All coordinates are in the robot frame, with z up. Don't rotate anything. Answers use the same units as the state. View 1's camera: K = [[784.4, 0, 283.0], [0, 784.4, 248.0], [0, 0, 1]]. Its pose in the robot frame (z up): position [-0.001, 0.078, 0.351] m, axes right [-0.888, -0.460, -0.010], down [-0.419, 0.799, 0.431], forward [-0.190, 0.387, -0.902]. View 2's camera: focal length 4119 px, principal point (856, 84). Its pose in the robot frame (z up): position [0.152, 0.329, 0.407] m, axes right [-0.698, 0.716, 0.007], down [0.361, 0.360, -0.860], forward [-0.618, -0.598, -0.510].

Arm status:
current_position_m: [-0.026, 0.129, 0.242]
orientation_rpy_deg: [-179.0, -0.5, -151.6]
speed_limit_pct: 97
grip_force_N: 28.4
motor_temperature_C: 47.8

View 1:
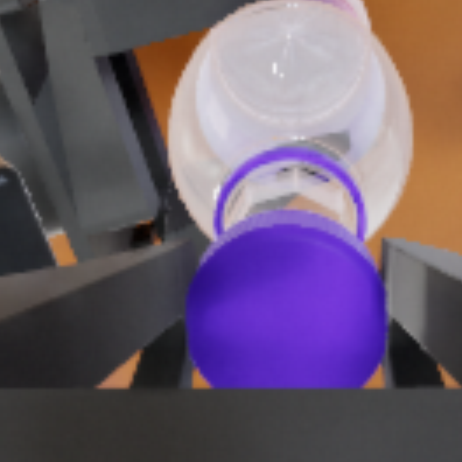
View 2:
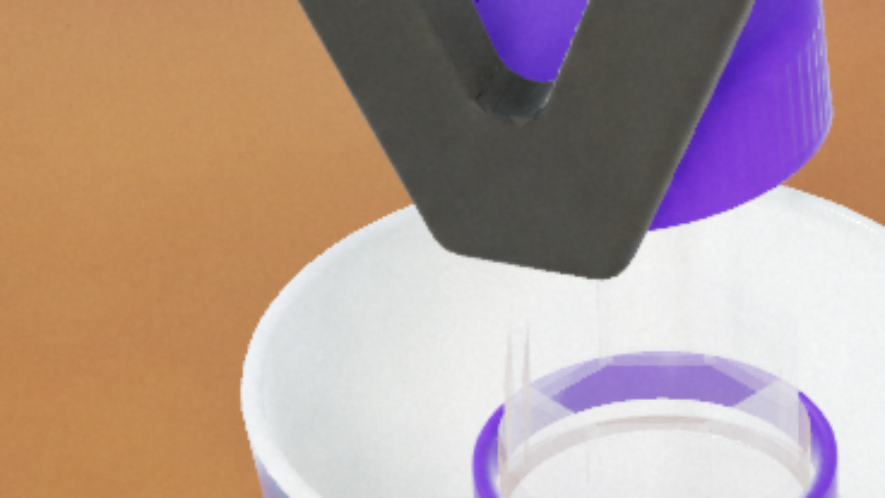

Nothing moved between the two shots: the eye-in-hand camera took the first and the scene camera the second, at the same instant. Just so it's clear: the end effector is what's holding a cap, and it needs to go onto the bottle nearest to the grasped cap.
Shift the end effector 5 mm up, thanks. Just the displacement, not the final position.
[0.000, 0.000, 0.005]

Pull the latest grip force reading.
28.4 N

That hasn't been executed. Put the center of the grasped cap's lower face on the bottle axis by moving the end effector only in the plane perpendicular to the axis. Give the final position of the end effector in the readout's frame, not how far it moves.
[-0.027, 0.129, 0.242]
